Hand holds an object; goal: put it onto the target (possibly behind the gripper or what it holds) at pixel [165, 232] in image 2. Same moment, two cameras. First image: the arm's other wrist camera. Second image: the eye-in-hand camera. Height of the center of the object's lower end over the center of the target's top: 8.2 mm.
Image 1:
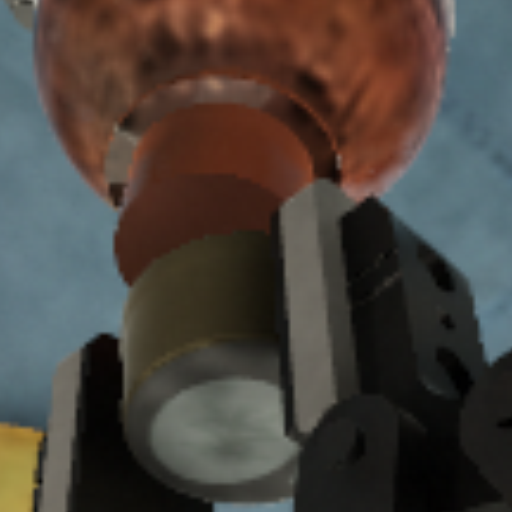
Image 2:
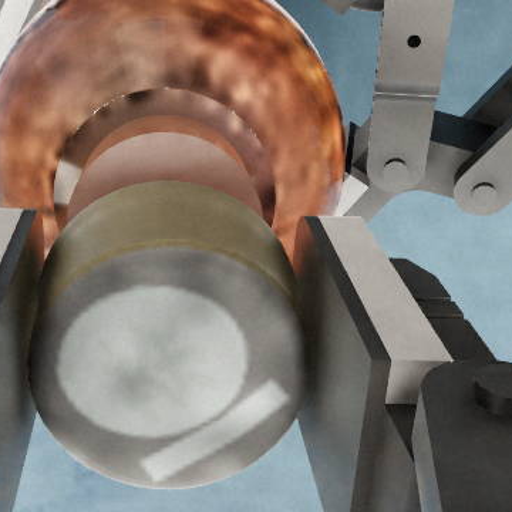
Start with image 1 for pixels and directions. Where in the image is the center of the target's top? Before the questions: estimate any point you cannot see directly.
x=211, y=253

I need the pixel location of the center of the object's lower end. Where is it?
x=246, y=324

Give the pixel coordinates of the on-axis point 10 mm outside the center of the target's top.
x=205, y=303

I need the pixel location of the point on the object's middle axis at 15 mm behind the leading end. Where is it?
x=249, y=412

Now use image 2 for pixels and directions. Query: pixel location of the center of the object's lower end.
x=167, y=303

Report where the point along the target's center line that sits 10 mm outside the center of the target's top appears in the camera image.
x=165, y=253

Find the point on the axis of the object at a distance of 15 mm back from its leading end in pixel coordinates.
x=170, y=364

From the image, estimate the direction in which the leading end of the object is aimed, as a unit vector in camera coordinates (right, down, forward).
[-0.04, -0.43, 0.90]

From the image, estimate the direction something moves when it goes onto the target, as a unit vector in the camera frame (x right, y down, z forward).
[-0.03, -0.33, 0.94]

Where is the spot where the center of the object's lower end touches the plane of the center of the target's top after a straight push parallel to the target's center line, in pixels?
x=167, y=283

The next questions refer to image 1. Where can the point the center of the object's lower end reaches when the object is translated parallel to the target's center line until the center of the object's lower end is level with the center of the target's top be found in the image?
x=250, y=283

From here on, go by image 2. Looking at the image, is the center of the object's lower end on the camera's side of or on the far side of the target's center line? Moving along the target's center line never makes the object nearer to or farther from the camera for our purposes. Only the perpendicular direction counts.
far side

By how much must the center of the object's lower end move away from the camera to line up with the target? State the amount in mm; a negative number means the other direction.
-7

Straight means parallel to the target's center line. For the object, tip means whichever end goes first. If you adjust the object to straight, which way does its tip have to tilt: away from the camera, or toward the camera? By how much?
Away from the camera, 6 degrees

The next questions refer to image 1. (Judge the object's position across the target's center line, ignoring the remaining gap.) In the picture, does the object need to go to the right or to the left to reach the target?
It needs to go to the left.

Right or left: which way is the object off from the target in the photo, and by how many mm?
Right, 5 mm
